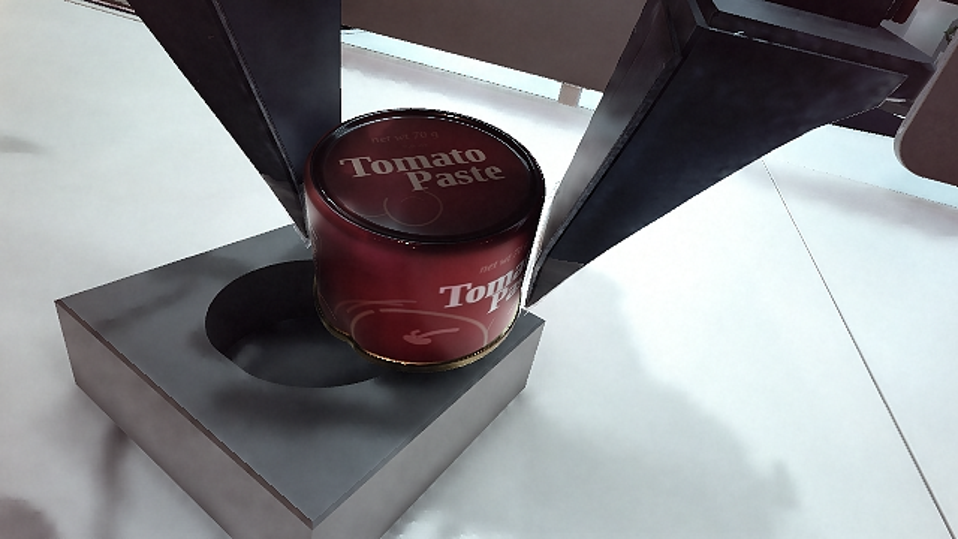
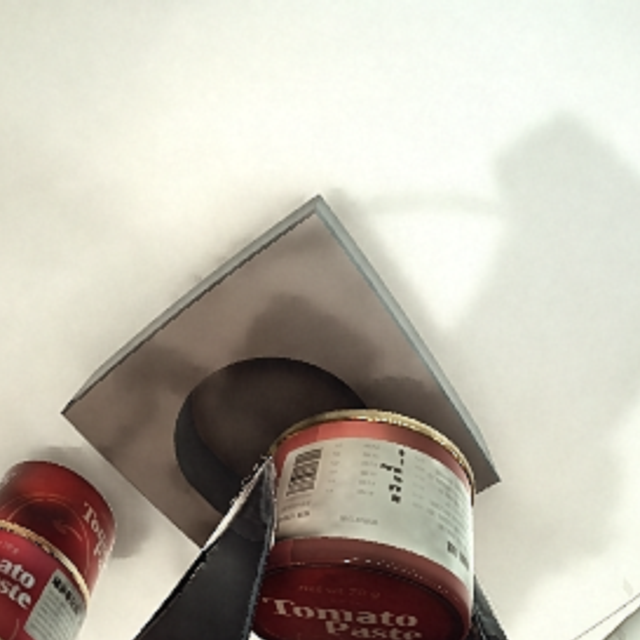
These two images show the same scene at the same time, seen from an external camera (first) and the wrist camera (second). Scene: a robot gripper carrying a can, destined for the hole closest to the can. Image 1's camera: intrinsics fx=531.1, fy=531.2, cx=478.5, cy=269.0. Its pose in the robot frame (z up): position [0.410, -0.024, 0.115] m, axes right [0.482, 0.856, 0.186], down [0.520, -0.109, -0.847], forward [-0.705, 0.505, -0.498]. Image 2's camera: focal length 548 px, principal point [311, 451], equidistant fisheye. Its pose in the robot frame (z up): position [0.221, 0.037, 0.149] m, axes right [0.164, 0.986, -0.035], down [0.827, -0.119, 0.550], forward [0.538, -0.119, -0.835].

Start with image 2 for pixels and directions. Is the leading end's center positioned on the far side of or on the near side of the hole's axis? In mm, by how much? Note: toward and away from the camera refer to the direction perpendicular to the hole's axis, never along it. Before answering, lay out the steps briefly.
Image 2: leading end at [367, 488], hole at [274, 452]
Image 1: leading end at [419, 287], hole at [321, 313]
Let g be the gap along the axis, d the offset away from image 2's camera, and s the offset to the right in image 2
s ≈ 24.5 mm
In image 2 it looks 5.1 mm out along the axis: 0.56 g + 0.82 d - 0.12 s = 5.1
In image 1 it looks 7.4 mm out along the axis: 0.8 g - 0.59 d + 0.06 s = 7.4
Solving: g = 9.7 mm, d = 3.2 mm
Final answer: 3.2 mm to the far side
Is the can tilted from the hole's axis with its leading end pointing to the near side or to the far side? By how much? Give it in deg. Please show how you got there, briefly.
If it were straight, the can would be seen about 37° from end-on
It's seen about 50° from end-on
Its rear end leans 50 - 37 = 13° to the far side, so its leading end points to the near side
Final answer: 13° to the near side
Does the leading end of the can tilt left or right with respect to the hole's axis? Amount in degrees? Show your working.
Leading end at [367, 488]
30 mm back along its center line: [353, 590]
If it were straight, that would be at [374, 573]
The difference has a component of 18.0 px left
At about 4.58 px/mm, that's 18.0 / 4.58 = 3.9 mm
Its rear end leans asin(3.9 / 30) = 7° that way, so its leading end points right
Final answer: 7° right
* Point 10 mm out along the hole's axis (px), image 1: [323, 281]
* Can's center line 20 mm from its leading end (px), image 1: [423, 231]
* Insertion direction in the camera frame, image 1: [-0.19, 0.85, 0.50]
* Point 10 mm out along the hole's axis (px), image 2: [271, 474]
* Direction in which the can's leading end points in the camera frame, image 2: [0.17, -0.71, 0.68]
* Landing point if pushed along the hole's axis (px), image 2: [365, 466]
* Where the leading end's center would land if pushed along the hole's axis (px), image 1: [415, 317]
